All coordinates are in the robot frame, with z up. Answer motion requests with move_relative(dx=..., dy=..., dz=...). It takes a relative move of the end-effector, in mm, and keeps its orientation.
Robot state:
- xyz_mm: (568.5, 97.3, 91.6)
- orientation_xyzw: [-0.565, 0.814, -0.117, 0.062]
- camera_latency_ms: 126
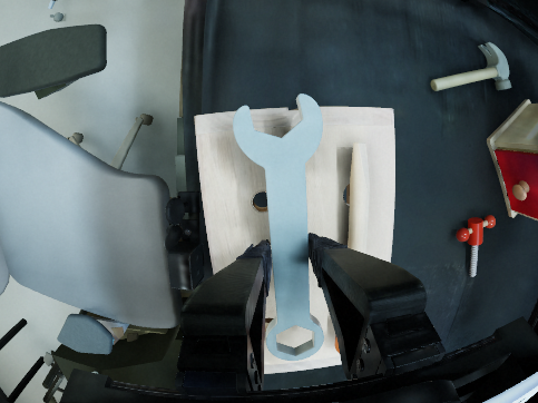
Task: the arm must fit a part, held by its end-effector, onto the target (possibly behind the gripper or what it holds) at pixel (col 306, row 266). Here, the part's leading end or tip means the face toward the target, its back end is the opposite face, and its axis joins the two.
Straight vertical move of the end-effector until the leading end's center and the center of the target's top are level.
move_relative(dx=0.0, dy=0.0, dz=-20.9)
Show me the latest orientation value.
[-0.565, 0.814, -0.117, 0.062]
